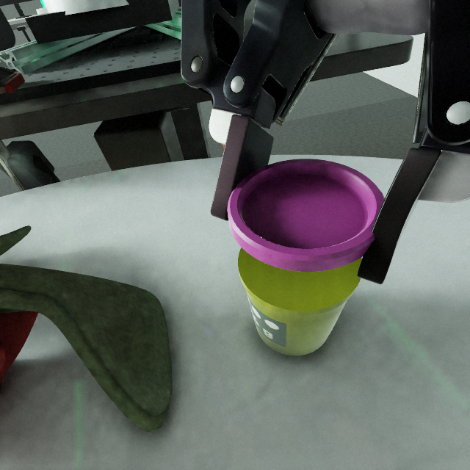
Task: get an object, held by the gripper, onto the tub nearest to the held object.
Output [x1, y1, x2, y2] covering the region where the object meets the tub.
[220, 150, 440, 370]
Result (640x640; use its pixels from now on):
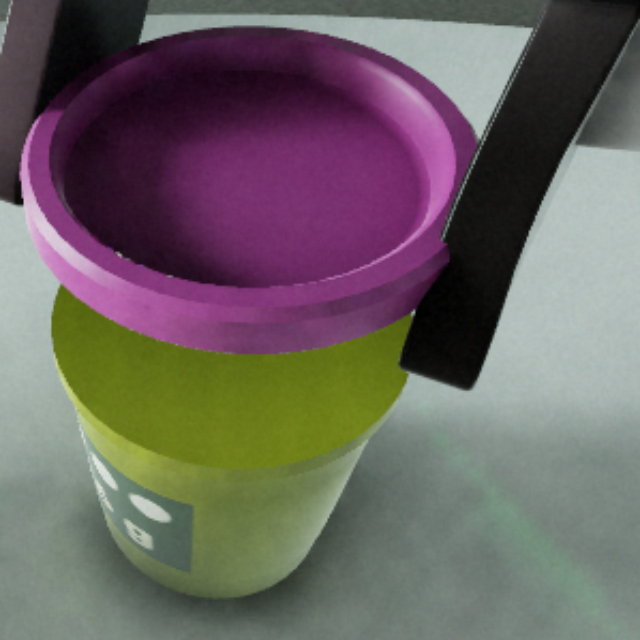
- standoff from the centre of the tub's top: 20.4 mm

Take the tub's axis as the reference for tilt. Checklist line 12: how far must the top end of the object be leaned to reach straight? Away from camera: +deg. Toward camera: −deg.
2°

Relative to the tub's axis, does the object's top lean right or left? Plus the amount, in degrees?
right, 1°
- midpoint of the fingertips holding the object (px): (210, 286)
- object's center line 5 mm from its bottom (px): (239, 150)
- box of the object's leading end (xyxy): [25, 63, 472, 356]
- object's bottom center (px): (237, 184)
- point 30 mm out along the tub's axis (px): (231, 127)

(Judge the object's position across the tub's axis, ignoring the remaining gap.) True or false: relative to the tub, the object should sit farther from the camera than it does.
False
